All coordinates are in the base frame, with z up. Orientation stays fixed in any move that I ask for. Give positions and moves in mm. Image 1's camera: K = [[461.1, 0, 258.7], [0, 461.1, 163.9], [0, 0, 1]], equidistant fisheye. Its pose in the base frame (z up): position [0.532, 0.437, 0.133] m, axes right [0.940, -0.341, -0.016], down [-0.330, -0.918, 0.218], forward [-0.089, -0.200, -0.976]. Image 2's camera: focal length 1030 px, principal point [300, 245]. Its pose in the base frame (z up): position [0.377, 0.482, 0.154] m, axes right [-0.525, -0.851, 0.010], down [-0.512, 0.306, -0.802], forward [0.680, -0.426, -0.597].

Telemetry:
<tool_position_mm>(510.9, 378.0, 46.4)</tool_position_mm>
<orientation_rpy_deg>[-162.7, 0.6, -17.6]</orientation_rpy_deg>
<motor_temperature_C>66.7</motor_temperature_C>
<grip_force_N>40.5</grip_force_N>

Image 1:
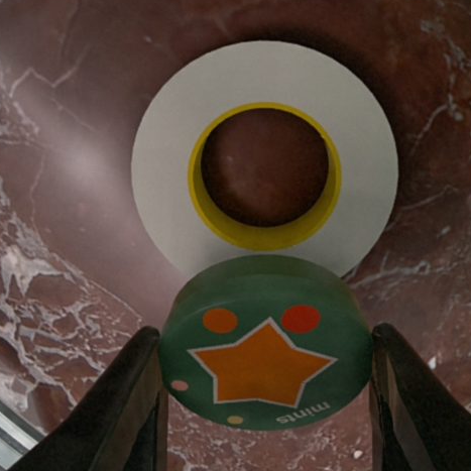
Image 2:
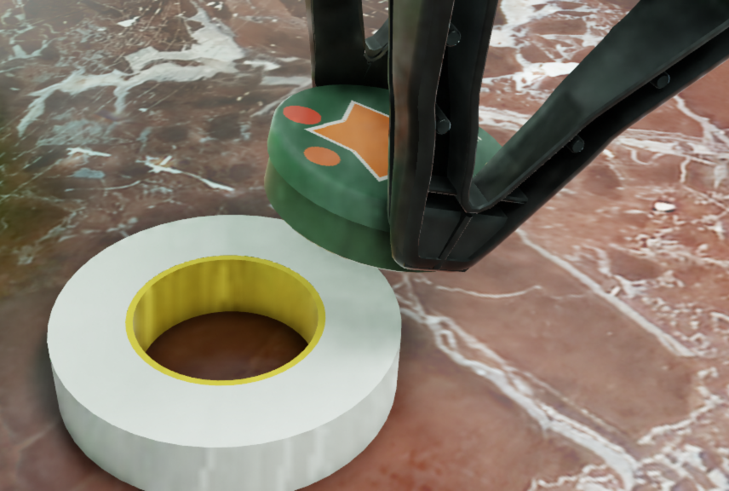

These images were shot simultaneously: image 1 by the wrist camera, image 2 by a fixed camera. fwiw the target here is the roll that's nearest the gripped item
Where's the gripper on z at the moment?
46.4 mm
